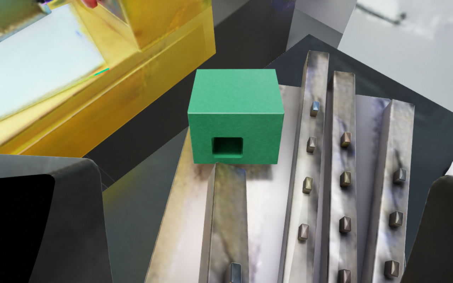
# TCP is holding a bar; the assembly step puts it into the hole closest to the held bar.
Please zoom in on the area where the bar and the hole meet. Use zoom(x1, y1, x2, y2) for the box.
zoom(100, 83, 300, 283)
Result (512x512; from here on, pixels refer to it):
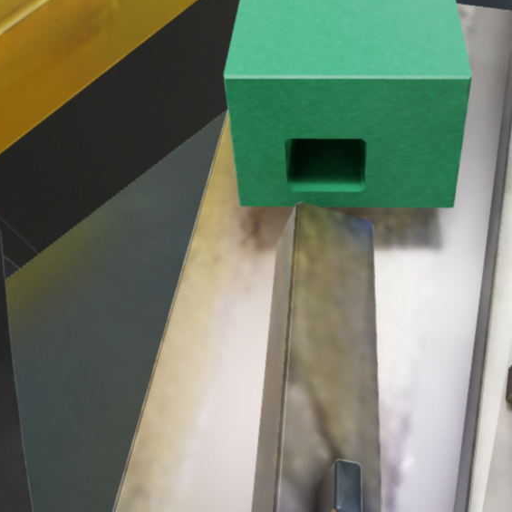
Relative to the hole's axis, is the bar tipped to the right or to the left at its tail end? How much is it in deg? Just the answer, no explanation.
0.0 degrees
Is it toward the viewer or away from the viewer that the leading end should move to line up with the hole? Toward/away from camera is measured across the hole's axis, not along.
toward
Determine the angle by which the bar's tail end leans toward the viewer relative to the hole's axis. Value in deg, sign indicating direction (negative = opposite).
-0.9
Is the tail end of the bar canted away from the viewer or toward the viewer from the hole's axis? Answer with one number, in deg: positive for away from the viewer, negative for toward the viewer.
0.9
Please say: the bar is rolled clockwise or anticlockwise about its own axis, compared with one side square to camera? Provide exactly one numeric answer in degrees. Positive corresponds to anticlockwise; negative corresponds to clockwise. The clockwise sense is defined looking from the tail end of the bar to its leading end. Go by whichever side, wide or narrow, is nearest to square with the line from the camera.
-18.2
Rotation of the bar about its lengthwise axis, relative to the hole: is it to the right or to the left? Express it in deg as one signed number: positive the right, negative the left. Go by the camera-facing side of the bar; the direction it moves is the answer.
20.4
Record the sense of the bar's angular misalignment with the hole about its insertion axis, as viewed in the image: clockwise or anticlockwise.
clockwise
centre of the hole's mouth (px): x=325, y=165
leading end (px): x=324, y=231
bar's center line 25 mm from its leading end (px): x=321, y=324
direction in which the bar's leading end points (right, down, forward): [0.03, -0.67, 0.75]
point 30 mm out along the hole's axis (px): x=322, y=262
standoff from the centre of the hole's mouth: 17.0 mm
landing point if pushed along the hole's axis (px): x=326, y=179
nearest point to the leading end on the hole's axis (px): x=324, y=217
